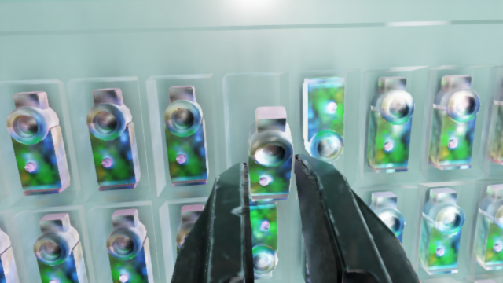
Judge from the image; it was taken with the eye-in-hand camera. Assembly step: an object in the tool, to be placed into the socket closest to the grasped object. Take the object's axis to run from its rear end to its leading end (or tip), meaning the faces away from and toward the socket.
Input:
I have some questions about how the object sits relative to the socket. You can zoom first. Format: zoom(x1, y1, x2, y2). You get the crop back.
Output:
zoom(160, 40, 390, 270)
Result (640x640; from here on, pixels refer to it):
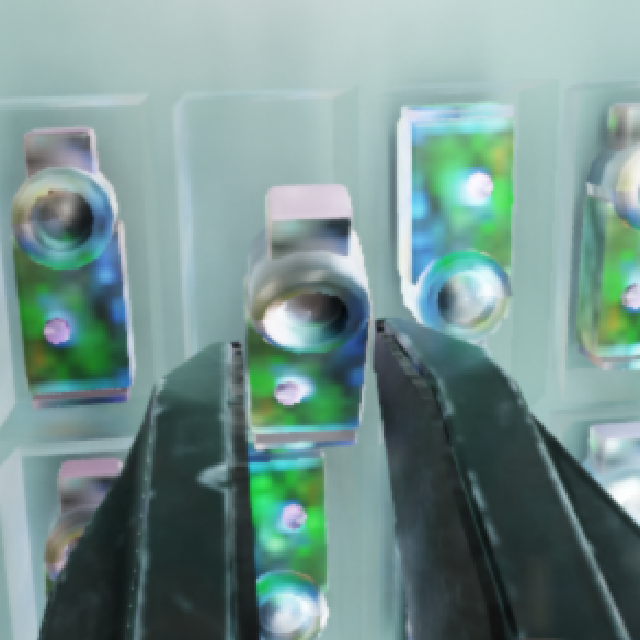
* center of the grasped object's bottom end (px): [303, 299]
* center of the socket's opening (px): [270, 262]
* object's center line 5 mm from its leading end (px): [307, 333]
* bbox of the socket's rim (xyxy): [171, 85, 360, 428]
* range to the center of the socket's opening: 11.2 cm
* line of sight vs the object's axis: 46°
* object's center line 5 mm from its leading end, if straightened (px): [310, 311]
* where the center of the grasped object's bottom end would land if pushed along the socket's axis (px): [291, 277]
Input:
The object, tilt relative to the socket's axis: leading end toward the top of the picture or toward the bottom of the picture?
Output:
up
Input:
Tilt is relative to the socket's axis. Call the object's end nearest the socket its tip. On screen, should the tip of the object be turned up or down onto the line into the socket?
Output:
down
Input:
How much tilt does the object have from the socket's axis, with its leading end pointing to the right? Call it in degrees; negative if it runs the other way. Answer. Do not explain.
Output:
2
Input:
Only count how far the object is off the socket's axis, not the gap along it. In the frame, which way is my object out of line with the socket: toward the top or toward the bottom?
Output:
bottom
